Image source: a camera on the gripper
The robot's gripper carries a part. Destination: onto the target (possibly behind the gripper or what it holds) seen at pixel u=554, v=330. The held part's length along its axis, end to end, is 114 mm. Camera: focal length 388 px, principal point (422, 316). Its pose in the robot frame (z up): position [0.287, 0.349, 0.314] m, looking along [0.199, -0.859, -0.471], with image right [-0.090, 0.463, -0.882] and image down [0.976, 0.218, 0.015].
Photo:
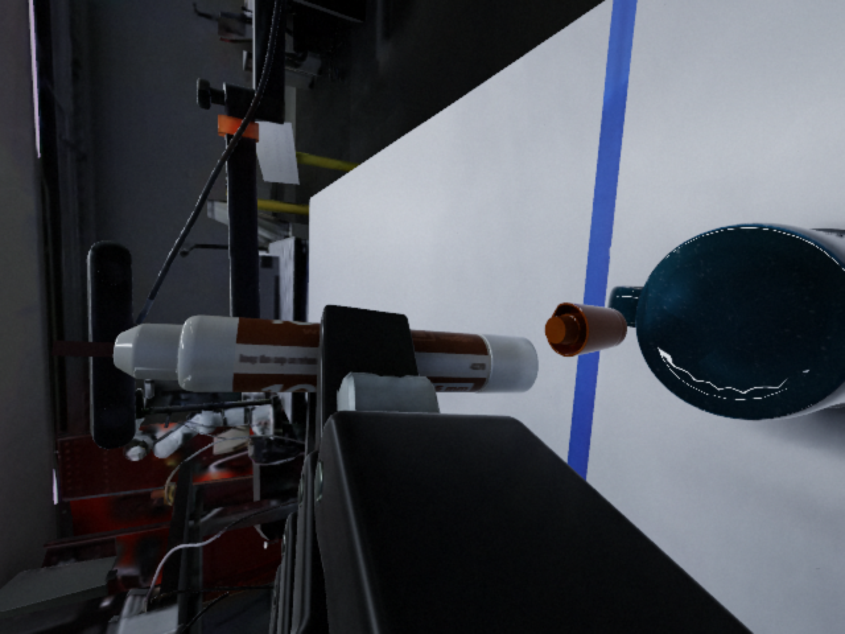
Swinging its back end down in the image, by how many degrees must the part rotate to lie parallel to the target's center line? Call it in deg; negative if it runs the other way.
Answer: 6
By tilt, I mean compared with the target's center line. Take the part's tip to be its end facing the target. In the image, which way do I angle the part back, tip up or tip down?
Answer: Tip up
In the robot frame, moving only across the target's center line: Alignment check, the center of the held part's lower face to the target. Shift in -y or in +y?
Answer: -y
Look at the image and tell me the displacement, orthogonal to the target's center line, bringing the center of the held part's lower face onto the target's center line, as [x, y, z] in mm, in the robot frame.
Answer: [-10.1, -2.6, 0.0]
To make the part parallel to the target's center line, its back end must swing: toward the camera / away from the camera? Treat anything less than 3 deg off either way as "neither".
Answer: toward
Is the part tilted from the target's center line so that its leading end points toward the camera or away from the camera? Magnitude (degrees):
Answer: toward, 4 deg
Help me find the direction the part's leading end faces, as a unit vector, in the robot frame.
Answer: [0.07, 0.10, -0.99]
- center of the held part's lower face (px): (520, 364)
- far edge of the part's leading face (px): (503, 364)
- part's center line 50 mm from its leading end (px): (366, 358)
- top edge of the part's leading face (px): (519, 336)
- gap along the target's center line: 16 mm
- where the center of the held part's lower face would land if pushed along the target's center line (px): (555, 361)
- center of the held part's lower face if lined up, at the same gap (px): (519, 331)
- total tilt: 7 deg
